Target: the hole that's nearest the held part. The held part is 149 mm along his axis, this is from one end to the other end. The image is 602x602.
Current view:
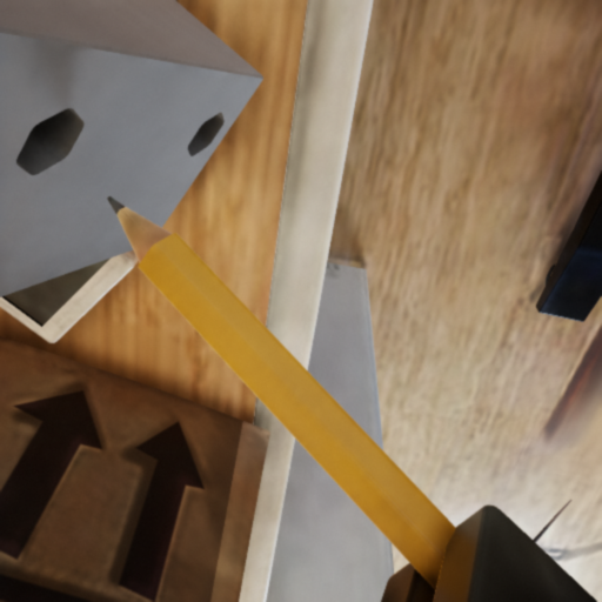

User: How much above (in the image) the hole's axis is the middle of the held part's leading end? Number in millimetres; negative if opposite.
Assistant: -0.4
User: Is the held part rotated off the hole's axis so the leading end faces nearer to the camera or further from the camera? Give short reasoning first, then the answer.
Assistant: If it were straight, the held part would be seen about 69° from end-on
It's seen about 62° from end-on
Its rear end leans 69 - 62 = 7° nearer to the camera, so its leading end points further from the camera
Final answer: further
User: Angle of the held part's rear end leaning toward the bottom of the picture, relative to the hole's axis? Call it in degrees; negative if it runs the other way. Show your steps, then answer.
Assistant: Leading end at [108, 197]
50 mm back along its center line: [345, 452]
If it were straight, that would be at [364, 425]
The difference has a component of 31.4 px toward the bottom of the picture
At about 7.26 px/mm, that's 31.4 / 7.26 = 4.3 mm
Its rear end leans asin(4.3 / 50) = 5° that way, so its leading end points toward the top of the picture
Final answer: 5
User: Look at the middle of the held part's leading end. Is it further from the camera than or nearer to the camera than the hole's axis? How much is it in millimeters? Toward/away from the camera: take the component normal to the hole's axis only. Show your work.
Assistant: Leading end at [108, 197], hole at [51, 142]
Gap along the axis ≈ 9.8 mm
Pushed straight in, it lands at [59, 153]
Its miss has a component of 13.6 px further from the camera
Scale that way ≈ 3.45 px/mm
Offset = 13.6 / 3.45 = 3.9 mm
Final answer: further, 3.9 mm
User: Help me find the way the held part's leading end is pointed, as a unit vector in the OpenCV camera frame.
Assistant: [-0.68, -0.71, 0.17]
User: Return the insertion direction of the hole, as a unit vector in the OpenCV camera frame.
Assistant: [-0.75, -0.66, 0.05]
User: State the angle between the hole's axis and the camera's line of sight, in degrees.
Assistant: 62°
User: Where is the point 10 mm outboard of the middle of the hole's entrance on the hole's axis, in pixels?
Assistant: [103, 188]
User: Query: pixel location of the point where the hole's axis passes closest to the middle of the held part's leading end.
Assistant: [102, 188]
